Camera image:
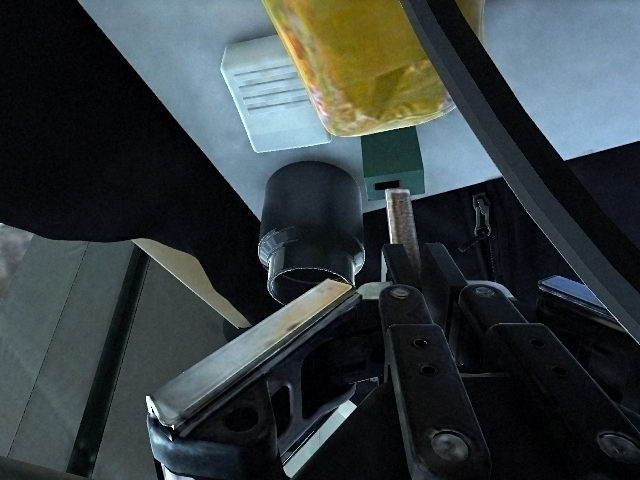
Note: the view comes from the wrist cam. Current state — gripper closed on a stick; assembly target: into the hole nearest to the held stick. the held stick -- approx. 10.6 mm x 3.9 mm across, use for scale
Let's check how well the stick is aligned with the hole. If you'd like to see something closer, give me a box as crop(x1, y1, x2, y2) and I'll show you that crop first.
crop(320, 160, 440, 280)
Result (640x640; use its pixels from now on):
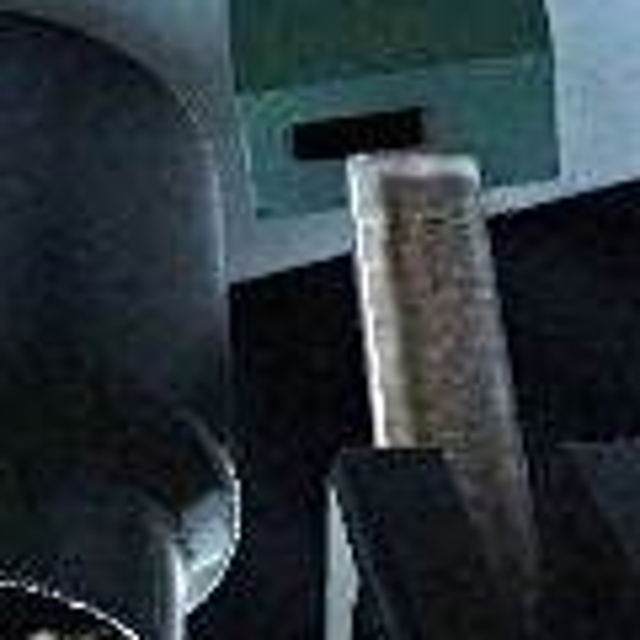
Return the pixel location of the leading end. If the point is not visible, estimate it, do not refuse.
(408, 164)
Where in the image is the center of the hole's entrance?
(360, 135)
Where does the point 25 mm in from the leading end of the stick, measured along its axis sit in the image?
(442, 408)
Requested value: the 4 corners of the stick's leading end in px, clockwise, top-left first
(346, 149), (477, 147), (470, 180), (341, 181)
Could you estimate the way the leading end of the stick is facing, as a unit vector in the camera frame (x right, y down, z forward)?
[0.00, -0.80, 0.60]
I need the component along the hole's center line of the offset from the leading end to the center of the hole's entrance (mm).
8.1 mm
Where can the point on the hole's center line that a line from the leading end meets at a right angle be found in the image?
(368, 205)
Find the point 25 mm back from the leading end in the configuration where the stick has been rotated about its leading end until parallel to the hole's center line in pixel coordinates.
(442, 405)
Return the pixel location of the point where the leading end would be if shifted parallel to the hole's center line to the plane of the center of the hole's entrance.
(399, 94)
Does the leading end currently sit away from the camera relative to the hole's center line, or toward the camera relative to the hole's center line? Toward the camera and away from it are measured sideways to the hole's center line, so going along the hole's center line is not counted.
Toward
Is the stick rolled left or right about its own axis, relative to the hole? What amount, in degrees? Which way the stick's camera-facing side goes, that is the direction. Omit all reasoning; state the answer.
Right, 11°
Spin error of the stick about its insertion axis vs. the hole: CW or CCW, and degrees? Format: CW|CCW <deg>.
CW 11
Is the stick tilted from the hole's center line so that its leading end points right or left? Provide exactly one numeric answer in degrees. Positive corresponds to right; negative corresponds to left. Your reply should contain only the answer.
0
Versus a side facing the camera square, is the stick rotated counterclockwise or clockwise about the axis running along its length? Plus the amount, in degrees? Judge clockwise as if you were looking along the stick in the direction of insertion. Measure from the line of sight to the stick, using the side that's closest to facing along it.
Clockwise, 12°
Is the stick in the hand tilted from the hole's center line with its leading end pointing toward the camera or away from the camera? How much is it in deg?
Toward, 1°
